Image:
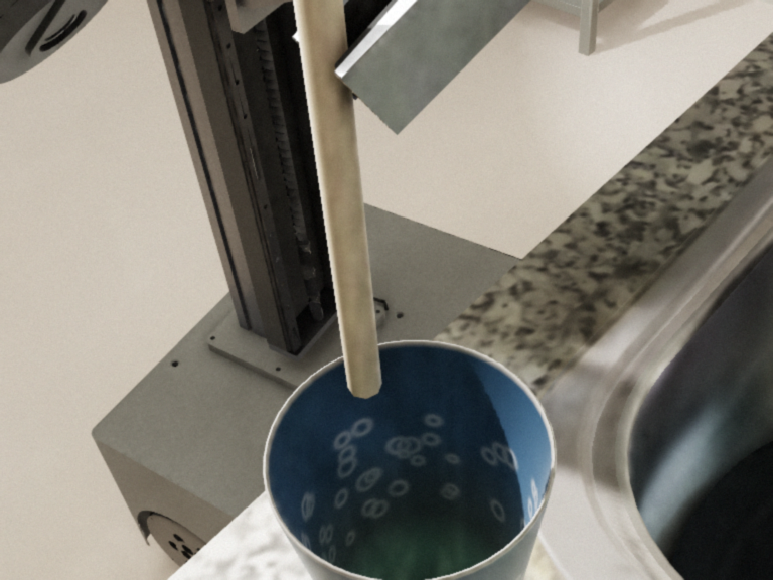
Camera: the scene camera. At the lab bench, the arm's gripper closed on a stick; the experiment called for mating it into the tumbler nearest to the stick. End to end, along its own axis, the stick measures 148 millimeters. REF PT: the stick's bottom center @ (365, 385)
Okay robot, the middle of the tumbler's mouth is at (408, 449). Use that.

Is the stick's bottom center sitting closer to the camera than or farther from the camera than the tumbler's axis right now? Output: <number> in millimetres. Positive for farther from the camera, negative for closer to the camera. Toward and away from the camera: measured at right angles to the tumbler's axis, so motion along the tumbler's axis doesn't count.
23.3

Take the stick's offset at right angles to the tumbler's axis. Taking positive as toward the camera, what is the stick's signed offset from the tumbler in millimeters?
-23.3 mm

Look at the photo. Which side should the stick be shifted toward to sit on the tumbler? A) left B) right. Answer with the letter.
B

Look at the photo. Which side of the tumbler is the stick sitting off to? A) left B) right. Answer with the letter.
A

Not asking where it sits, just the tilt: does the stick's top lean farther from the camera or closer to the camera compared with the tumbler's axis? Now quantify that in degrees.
closer, 0.2°

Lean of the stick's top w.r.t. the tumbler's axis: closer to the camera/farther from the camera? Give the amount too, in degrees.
closer, 0.2°

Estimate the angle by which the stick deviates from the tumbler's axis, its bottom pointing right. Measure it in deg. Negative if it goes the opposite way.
-1.4
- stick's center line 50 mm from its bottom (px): (351, 273)
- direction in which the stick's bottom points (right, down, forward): [0.06, 0.70, 0.71]

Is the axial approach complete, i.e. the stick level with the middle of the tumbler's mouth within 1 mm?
no
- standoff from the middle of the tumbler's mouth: 5.3 mm
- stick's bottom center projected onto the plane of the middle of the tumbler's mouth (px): (366, 395)
